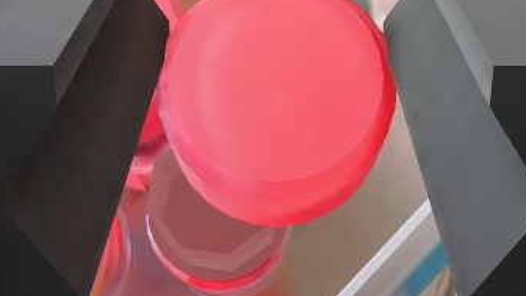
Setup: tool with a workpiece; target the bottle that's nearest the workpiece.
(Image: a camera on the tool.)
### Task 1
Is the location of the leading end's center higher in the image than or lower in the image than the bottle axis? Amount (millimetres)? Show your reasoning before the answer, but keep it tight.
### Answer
Leading end at (276, 121), bottle at (213, 195)
Gap along the axis ≈ 34.4 mm
Pushed straight on, it lands at (272, 167)
Its miss has a component of 27.6 px toward the top of the picture
Scale that way ≈ 5.77 px/mm
Offset = 27.6 / 5.77 = 4.8 mm
So: Higher, 4.8 mm
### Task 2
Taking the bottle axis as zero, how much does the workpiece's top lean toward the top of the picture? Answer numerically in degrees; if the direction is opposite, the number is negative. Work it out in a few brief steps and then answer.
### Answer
Leading end at (276, 121)
20 mm back along its center line: (276, 75)
If it were straight, that would be at (279, 82)
The difference has a component of 7.2 px toward the top of the picture
At about 8.3 px/mm, that's 7.2 / 8.3 = 0.9 mm
Its top leans asin(0.9 / 20) = 3° that way, so its leading end points toward the bottom of the picture
So: 3
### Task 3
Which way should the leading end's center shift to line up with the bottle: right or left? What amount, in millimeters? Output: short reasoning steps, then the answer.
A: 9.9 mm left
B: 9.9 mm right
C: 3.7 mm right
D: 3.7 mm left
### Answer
Leading end at (276, 121), bottle at (213, 195)
Gap along the axis ≈ 34.4 mm
Pushed straight on, it lands at (272, 167)
Its miss has a component of 58.2 px right
Scale that way ≈ 5.85 px/mm
Offset = 58.2 / 5.85 = 9.9 mm
So: A
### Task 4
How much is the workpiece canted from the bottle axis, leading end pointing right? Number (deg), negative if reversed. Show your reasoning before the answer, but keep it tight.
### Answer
Leading end at (276, 121)
20 mm back along its center line: (276, 75)
If it were straight, that would be at (279, 82)
The difference has a component of 3.3 px left
At about 8.59 px/mm, that's 3.3 / 8.59 = 0.4 mm
Its top leans asin(0.4 / 20) = 1° that way, so its leading end points right
So: 1
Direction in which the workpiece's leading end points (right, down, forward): [0.02, 0.24, 0.97]
